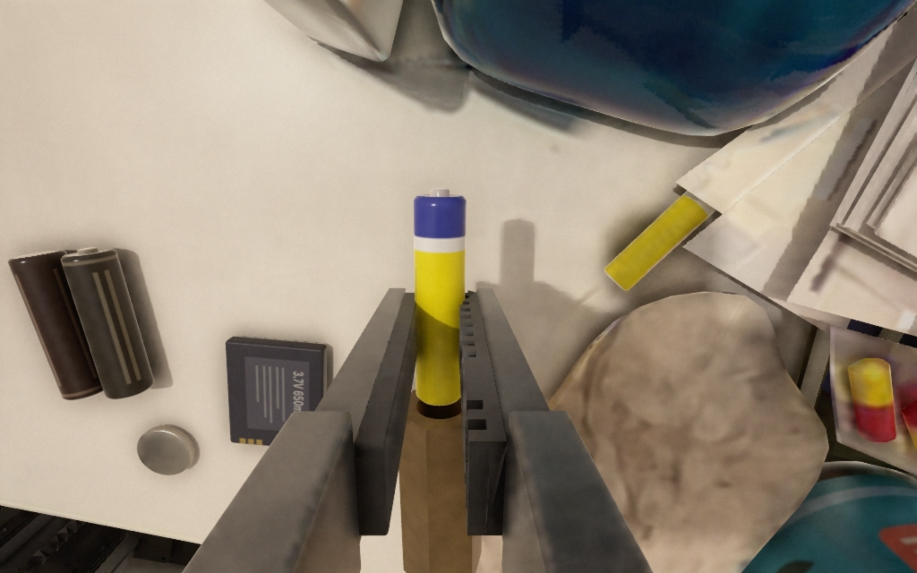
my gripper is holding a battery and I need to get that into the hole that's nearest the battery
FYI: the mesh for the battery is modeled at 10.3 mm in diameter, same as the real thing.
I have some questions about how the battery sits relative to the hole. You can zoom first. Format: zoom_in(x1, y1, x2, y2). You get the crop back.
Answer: zoom_in(300, 190, 550, 440)
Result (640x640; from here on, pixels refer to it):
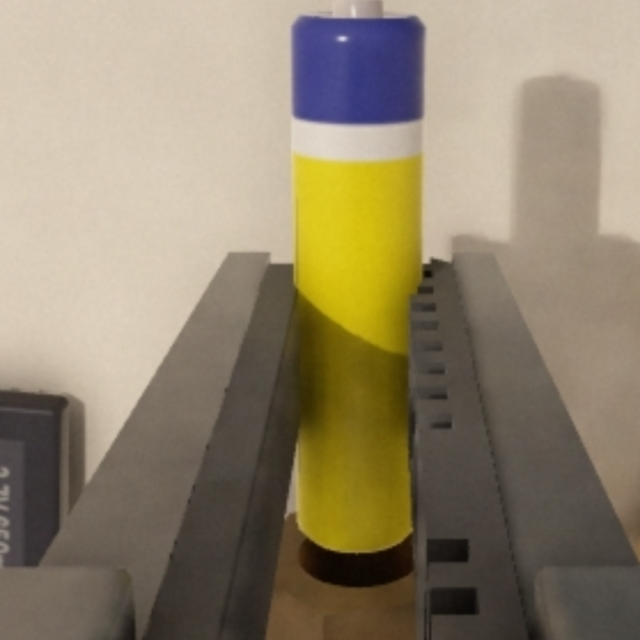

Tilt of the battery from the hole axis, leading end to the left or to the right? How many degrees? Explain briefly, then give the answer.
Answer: Leading end at (357, 528)
30 mm back along its center line: (357, 182)
If it were straight, that would be at (352, 184)
The difference has a component of 5.8 px to the right
At about 12.81 px/mm, that's 5.8 / 12.81 = 0.5 mm
Its back end leans asin(0.5 / 30) = 1° that way, so its leading end points to the left
Final answer: 1° left

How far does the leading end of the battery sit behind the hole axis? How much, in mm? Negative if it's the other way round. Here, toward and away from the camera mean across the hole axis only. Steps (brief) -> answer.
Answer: Leading end at (357, 528), hole at (360, 552)
Gap along the axis ≈ 3.5 mm
Pushed straight in, it lands at (358, 564)
Its miss has a component of 12.1 px toward the viewer
Scale that way ≈ 6.17 px/mm
Offset = 12.1 / 6.17 = 2.0 mm
Final answer: -2.0
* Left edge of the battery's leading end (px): (297, 529)
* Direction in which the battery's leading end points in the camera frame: [-0.01, 0.97, 0.26]
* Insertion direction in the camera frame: [0.00, 0.96, 0.28]
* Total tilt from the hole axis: 1°
